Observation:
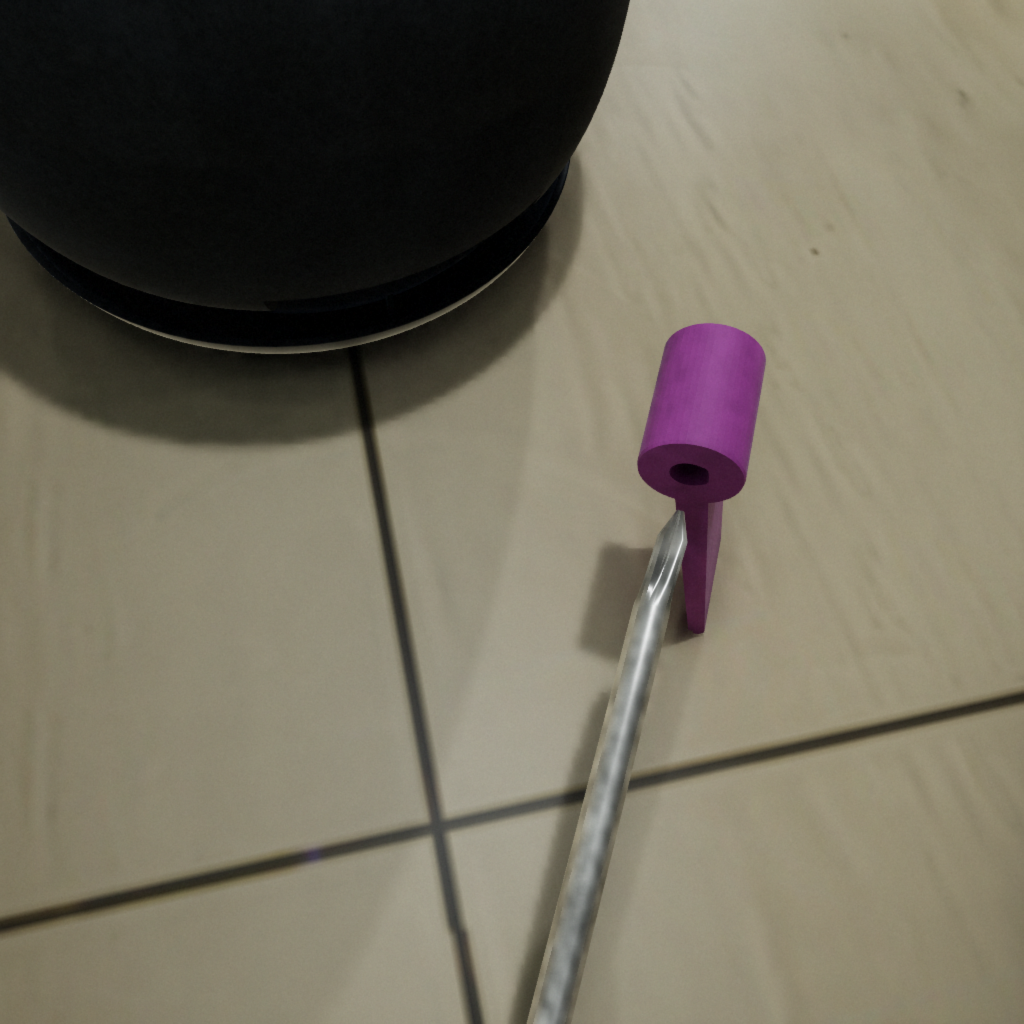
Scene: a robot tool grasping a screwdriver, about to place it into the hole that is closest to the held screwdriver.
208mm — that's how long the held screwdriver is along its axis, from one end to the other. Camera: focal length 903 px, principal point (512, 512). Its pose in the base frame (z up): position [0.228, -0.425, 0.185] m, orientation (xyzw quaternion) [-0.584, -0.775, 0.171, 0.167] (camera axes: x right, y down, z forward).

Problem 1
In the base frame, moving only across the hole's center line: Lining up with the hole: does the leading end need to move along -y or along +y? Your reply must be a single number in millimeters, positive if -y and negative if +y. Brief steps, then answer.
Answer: Move right ≈ 0.4 mm, along [0.00, 0.99, 0.13]
Move farther from the camera ≈ 0.1 mm, along [0.00, 0.13, -0.99]
y: 0.4 × 0.99 + 0.1 × 0.13 = 0.4 mm
Answer: -0.4
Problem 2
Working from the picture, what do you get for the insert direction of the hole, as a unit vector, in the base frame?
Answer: [-1.00, 0.00, 0.00]
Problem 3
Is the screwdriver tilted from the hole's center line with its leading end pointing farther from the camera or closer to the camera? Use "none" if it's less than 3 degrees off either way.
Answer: closer
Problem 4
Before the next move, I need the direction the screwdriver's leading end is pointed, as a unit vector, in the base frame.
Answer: [-0.98, 0.02, 0.21]
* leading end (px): (680, 511)
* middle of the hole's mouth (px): (690, 474)
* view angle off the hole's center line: 58 degrees
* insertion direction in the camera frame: [0.26, -0.85, 0.46]
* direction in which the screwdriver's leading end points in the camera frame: [0.28, -0.92, 0.26]
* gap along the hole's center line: 7.0 mm
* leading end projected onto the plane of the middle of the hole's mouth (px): (687, 474)
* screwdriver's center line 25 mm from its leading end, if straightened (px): (649, 659)
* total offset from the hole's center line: 0.4 mm
